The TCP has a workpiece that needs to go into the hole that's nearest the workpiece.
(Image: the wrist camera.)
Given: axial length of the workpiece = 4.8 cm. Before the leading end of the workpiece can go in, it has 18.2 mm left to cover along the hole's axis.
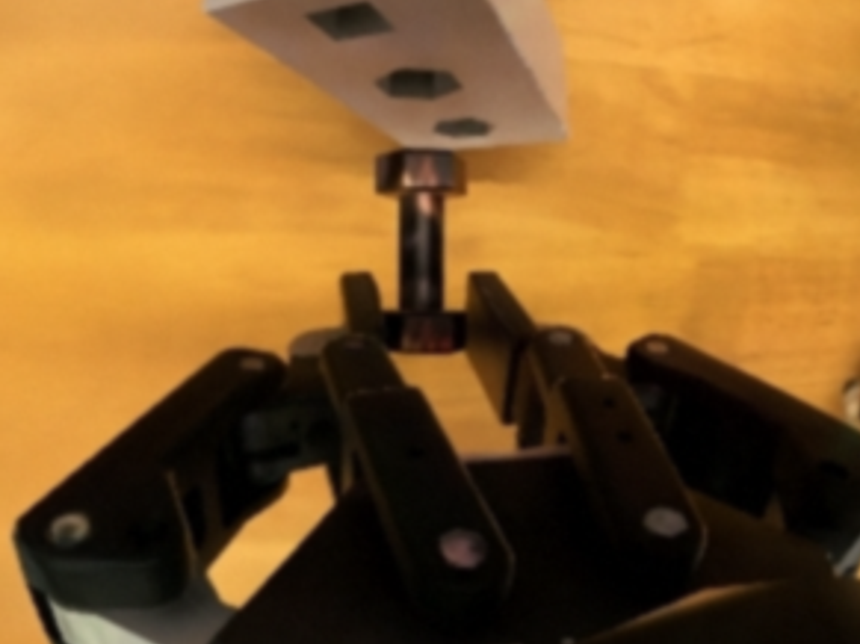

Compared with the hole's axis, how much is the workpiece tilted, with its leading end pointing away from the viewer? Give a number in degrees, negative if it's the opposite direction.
-5

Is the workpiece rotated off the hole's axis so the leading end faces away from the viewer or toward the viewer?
toward

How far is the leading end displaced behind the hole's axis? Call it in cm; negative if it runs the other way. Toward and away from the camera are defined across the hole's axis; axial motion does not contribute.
-0.02
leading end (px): [421, 153]
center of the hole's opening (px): [418, 85]
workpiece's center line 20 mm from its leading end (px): [421, 234]
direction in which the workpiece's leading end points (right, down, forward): [0.01, -1.00, 0.02]
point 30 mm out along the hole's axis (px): [418, 200]
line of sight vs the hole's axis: 69 degrees
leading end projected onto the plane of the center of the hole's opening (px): [421, 84]
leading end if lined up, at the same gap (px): [418, 153]
